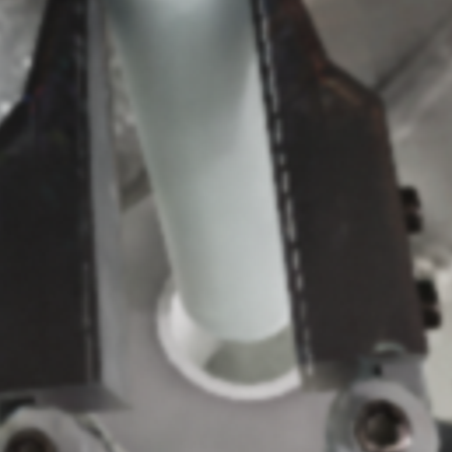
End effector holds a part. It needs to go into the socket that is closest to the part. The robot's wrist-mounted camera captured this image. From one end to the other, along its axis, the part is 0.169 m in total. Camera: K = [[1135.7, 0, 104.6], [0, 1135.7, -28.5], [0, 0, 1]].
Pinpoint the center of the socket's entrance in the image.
(243, 315)
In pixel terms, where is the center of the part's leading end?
(238, 290)
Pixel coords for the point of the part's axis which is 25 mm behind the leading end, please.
(221, 208)
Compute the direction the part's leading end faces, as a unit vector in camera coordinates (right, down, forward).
[0.18, 0.72, 0.67]
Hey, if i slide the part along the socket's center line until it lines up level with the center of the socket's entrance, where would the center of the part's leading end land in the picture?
(244, 320)
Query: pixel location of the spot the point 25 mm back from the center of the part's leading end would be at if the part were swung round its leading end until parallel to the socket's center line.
(223, 218)
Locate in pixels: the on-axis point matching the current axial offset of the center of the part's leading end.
(237, 286)
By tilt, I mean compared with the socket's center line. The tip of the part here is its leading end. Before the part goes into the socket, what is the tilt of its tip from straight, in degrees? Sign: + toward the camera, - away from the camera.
+5°
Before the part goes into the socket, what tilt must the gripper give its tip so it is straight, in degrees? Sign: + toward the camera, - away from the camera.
-5°
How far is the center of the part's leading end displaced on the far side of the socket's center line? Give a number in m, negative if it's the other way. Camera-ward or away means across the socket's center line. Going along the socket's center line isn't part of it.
-0.0009
